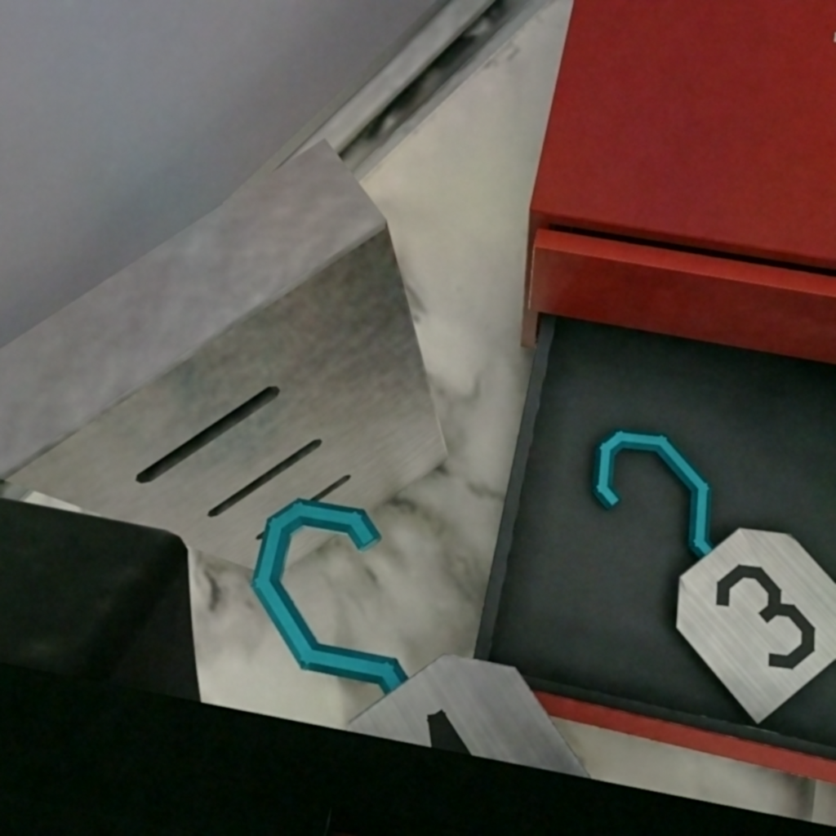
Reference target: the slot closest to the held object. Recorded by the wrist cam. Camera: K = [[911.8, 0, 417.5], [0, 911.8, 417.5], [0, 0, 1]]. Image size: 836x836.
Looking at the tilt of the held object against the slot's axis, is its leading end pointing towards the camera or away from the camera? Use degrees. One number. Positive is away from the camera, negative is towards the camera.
3
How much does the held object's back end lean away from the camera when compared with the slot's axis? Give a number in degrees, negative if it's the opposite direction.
-3
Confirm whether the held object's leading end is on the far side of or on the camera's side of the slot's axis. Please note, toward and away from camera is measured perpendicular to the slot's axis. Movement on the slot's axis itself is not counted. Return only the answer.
camera's side
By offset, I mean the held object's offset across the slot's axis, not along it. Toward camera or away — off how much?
1.6 mm toward the camera.
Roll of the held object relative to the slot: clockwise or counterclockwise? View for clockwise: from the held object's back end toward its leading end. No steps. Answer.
clockwise
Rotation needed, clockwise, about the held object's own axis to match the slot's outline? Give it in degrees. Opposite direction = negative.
-2
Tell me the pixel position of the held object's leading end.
(283, 509)
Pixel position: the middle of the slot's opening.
(265, 478)
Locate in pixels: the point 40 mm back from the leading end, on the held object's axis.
(414, 713)
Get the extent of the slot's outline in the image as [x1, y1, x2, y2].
[203, 436, 324, 518]
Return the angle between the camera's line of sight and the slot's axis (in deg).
73 degrees
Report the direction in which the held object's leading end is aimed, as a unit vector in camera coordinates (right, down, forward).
[-0.56, -0.77, 0.30]
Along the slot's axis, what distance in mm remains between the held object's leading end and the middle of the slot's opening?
6.9 mm
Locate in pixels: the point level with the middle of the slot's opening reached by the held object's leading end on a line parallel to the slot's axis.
(262, 476)
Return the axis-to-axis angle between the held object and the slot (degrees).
3 degrees
